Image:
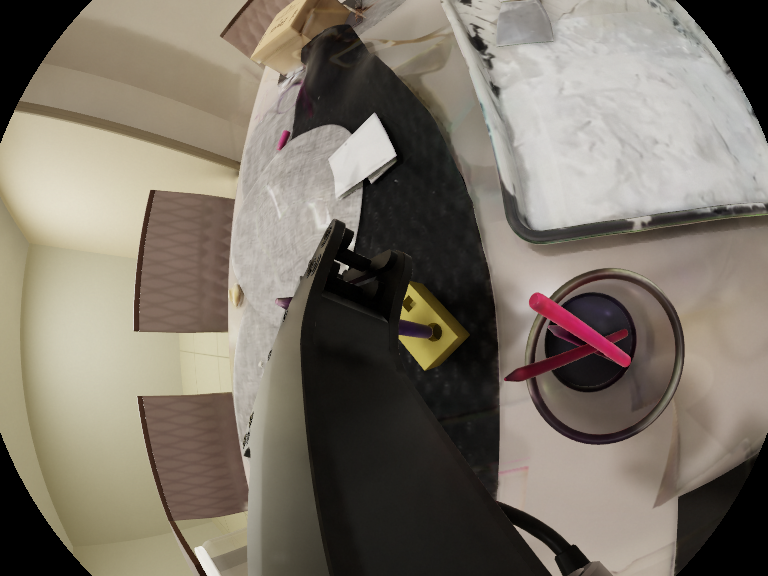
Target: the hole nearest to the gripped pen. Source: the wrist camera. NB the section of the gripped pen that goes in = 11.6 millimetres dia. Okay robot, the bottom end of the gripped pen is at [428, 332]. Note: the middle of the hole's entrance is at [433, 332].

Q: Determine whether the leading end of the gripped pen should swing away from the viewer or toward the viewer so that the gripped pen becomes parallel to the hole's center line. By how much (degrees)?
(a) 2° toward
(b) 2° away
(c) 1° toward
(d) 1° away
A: b
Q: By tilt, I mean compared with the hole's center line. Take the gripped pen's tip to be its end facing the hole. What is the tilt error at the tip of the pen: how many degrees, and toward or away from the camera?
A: 2° toward the camera
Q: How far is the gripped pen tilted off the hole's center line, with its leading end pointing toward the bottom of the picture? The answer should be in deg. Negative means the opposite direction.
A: 8
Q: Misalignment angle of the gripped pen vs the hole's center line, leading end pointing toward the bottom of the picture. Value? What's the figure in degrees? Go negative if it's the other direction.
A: 8
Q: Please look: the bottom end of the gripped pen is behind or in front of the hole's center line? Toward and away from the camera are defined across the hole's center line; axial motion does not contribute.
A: behind
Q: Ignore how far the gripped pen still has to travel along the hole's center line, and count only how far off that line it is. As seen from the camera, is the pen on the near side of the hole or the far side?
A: far
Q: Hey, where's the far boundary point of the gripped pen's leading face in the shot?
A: [423, 332]
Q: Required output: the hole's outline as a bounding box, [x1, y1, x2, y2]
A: [425, 322, 442, 341]
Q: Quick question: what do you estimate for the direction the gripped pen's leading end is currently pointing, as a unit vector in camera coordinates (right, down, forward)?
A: [0.62, 0.21, 0.76]
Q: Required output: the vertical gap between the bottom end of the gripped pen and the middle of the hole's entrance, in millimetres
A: 3.9
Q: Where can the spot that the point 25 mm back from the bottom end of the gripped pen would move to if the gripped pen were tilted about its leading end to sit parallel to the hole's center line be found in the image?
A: [413, 333]
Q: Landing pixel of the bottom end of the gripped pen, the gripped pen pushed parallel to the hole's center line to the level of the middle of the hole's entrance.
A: [430, 332]
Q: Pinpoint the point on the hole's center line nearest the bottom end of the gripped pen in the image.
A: [431, 332]
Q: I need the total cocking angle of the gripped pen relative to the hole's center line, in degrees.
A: 8
